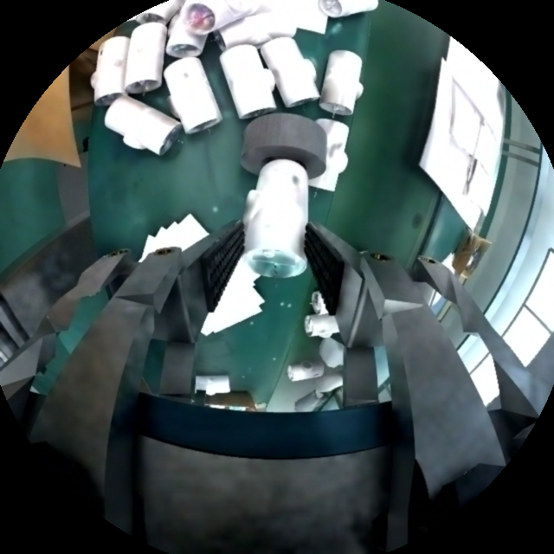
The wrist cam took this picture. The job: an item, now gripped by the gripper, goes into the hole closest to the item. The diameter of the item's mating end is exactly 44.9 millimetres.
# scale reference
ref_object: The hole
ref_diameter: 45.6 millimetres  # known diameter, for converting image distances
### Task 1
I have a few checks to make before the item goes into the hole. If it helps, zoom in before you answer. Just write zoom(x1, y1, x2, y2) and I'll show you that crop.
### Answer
zoom(180, 100, 400, 320)
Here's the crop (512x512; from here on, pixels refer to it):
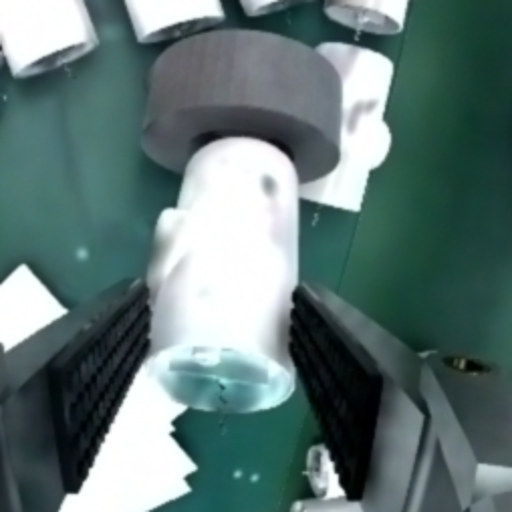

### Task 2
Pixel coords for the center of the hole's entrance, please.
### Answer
(239, 153)

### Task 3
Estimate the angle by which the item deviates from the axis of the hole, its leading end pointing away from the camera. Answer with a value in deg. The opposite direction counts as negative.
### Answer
29

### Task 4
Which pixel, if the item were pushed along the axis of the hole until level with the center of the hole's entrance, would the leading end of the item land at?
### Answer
(245, 146)

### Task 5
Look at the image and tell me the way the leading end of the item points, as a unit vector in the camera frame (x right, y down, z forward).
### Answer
[0.10, -0.92, 0.38]

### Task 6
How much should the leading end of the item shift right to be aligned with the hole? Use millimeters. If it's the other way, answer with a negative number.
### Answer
-1.9

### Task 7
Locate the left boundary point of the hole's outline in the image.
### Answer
(185, 149)

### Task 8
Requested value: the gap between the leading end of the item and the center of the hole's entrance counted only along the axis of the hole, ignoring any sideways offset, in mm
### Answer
14.5 mm

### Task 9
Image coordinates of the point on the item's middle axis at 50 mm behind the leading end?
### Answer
(230, 272)

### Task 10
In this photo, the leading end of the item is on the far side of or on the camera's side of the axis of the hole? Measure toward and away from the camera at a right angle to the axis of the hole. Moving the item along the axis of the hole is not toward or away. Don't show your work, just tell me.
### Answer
camera's side

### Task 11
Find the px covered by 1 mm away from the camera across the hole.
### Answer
0.9

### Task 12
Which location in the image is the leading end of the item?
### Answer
(242, 178)

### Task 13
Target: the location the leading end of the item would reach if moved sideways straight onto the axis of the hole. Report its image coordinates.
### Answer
(236, 184)
